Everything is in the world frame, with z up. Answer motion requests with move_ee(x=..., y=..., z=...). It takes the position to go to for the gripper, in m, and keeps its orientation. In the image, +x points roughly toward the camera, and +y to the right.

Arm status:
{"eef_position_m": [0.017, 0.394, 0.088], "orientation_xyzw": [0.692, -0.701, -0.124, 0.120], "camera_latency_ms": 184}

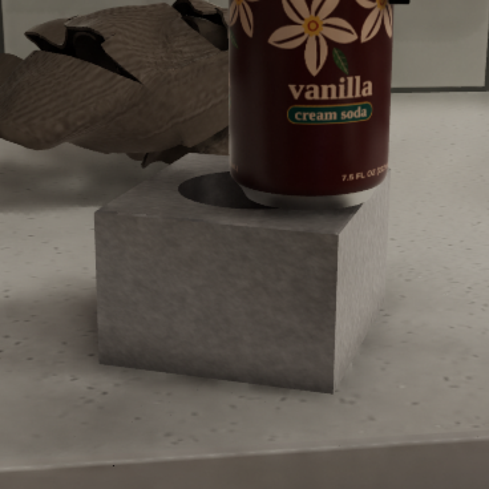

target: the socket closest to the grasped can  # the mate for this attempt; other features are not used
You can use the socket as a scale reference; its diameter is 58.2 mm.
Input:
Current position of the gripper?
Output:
[0.017, 0.394, 0.088]

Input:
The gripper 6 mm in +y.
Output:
move_ee(x=0.017, y=0.400, z=0.088)
